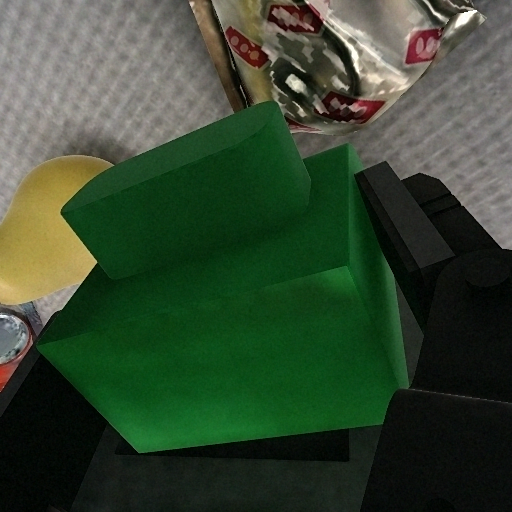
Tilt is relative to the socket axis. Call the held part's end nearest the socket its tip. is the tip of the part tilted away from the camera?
no
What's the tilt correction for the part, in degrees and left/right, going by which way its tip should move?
11° left
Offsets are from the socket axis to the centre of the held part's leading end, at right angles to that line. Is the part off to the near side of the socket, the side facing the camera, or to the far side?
near
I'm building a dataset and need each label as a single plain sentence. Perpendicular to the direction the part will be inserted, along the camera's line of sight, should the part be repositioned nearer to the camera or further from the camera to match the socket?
It should be repositioned further from the camera.
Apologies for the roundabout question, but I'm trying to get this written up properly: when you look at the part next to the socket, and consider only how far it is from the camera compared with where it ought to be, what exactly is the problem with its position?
It's too close to the camera
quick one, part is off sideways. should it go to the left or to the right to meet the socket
to the left
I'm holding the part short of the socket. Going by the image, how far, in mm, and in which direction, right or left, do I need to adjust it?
11.9 mm, left
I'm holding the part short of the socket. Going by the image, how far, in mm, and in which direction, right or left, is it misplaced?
11.9 mm, right
